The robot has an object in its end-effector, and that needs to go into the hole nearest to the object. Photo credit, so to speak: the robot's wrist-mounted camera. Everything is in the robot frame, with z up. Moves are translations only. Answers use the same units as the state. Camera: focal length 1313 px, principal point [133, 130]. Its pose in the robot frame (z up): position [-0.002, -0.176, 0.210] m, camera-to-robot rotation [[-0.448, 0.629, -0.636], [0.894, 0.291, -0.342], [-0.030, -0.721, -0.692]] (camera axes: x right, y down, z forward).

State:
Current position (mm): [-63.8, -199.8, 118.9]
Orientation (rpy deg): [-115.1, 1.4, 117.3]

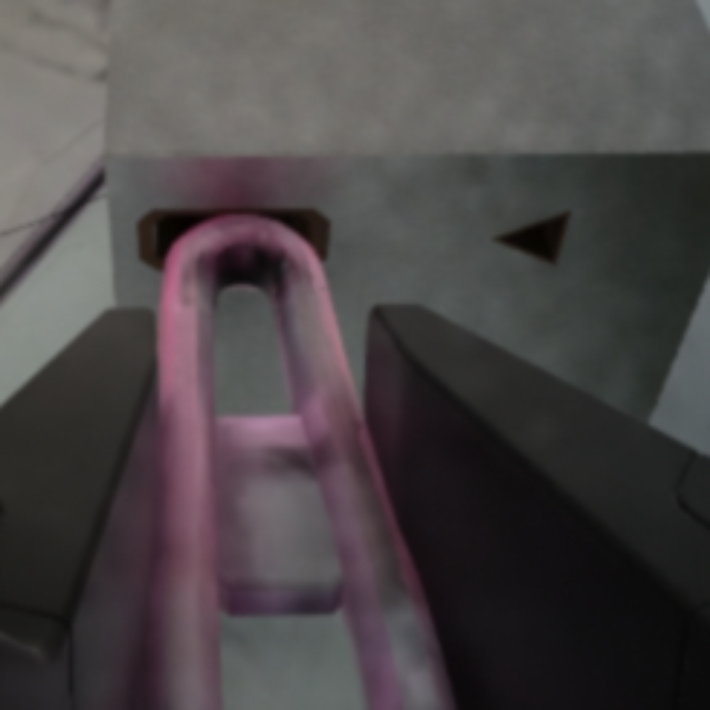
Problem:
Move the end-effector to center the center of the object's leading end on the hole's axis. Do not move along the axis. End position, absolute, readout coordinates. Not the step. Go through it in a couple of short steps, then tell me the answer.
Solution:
Now at [-63.8, -199.8, 118.9]
Move by [0.2, -0.3, -1.8]
x: -63.8 + 0.2 = -63.6
y: -199.8 - 0.3 = -200.1
z: 118.9 - 1.8 = 117.1
=> [-63.6, -200.1, 117.1]
